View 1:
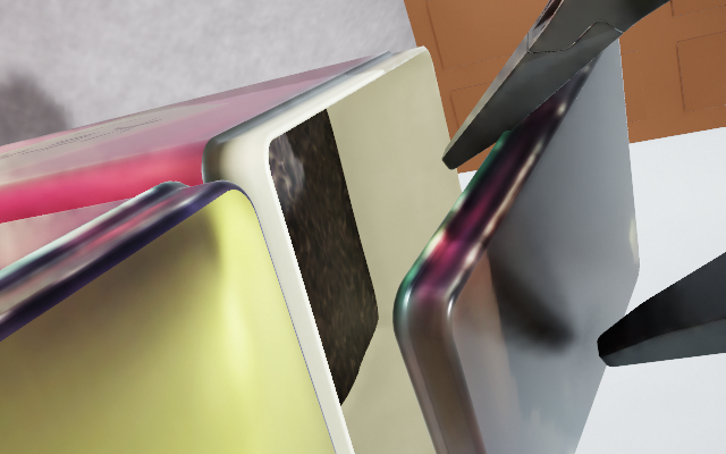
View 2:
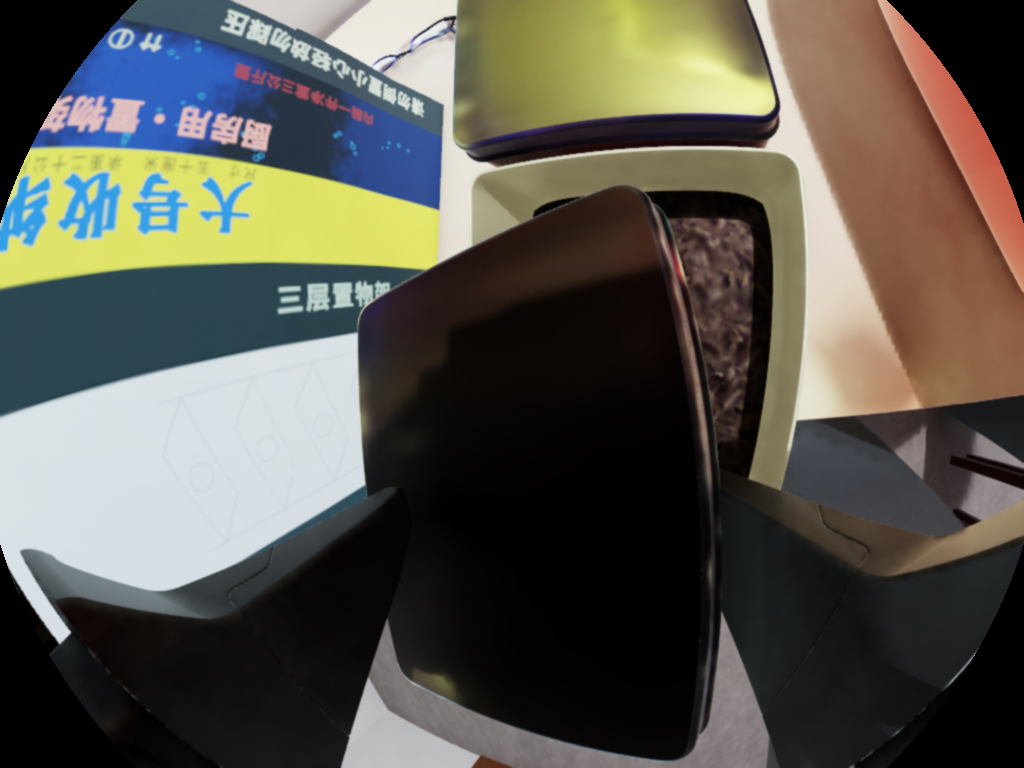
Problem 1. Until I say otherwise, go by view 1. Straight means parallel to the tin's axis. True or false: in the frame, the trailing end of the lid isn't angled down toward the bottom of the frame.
False

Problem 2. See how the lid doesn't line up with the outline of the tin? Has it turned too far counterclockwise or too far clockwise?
counterclockwise

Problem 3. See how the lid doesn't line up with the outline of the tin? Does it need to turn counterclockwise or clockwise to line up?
clockwise

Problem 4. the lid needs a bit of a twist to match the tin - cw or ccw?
cw

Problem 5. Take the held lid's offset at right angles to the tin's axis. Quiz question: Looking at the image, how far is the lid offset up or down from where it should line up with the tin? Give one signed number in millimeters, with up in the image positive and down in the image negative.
-9.3 mm

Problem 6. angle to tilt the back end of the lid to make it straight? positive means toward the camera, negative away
-12°

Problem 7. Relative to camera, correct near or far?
Near

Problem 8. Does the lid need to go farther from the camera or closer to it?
Closer to the camera, by 30.7 mm.

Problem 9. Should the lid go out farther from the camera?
No
